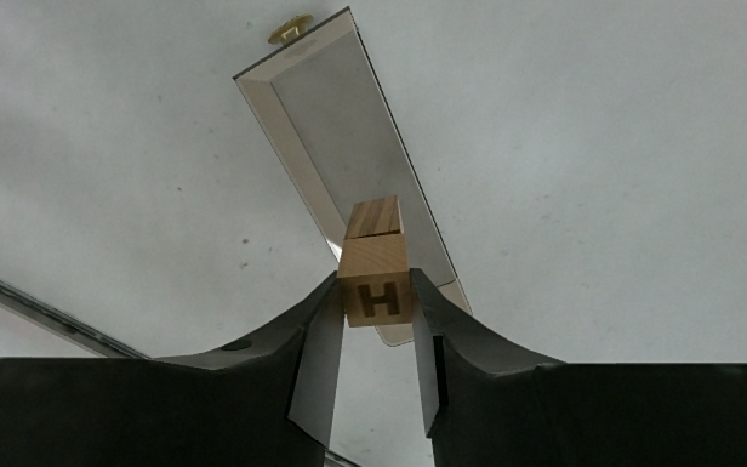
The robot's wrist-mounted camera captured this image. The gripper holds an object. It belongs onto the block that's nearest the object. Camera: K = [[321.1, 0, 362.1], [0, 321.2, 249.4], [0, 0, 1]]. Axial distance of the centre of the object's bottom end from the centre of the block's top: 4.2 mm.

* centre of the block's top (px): (377, 259)
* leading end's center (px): (377, 261)
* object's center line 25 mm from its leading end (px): (377, 294)
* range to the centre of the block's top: 16.5 cm
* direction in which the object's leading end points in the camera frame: [0.06, -0.55, 0.83]
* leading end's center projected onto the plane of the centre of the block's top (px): (378, 257)
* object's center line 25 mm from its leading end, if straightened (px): (376, 288)

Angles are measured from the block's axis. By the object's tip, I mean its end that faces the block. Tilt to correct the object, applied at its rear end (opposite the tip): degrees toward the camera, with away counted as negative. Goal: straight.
7°

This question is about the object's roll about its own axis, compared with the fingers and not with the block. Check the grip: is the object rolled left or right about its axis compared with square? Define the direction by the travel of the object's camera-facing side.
left

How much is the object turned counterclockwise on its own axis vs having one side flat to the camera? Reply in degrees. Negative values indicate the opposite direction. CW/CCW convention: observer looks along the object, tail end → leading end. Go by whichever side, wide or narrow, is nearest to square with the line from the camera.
9

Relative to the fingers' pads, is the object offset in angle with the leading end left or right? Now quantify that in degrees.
0°

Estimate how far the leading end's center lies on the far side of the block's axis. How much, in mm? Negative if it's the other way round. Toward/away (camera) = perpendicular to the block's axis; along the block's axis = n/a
-2

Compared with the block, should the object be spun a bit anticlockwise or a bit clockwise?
anticlockwise

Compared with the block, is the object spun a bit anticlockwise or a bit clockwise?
clockwise
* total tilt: 7°
